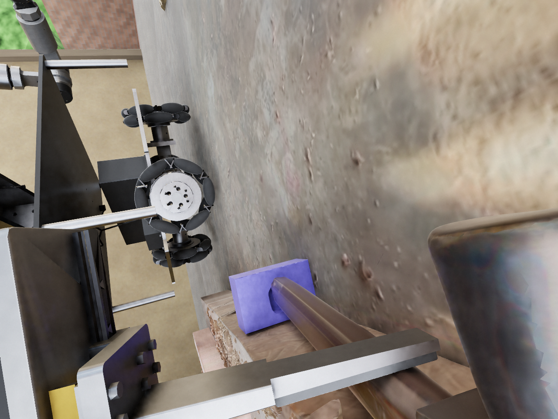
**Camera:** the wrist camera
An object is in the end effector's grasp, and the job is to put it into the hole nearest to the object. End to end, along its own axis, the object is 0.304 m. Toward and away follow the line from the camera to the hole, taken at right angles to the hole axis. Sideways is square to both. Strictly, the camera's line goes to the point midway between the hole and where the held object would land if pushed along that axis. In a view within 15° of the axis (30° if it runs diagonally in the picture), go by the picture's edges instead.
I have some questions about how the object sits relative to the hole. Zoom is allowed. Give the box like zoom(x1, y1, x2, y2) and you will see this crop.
zoom(230, 240, 330, 340)
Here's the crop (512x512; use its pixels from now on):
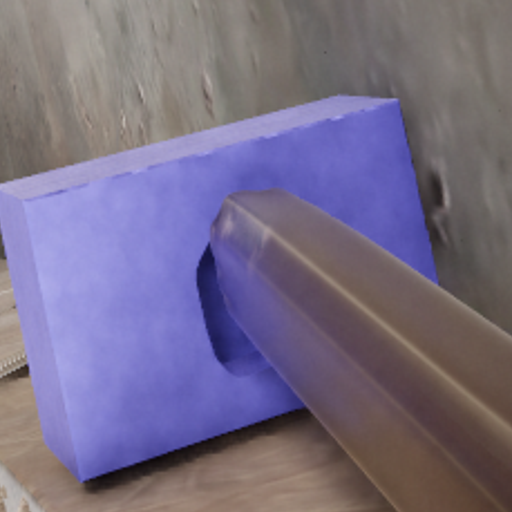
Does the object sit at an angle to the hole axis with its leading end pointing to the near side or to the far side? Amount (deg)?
Far side, 8.2 degrees
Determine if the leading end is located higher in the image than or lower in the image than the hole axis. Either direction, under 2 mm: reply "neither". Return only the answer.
Higher
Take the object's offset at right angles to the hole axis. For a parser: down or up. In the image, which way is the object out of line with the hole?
up
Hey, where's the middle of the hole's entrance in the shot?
[252, 296]
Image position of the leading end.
[263, 254]
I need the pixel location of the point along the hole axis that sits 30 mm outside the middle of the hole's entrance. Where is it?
[304, 319]
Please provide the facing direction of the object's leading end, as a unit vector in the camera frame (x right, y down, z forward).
[-0.17, 0.09, 0.98]
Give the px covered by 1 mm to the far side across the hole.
4.4
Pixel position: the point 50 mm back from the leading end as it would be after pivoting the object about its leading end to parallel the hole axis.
[356, 288]
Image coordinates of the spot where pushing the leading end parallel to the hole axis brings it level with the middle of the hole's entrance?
[259, 253]
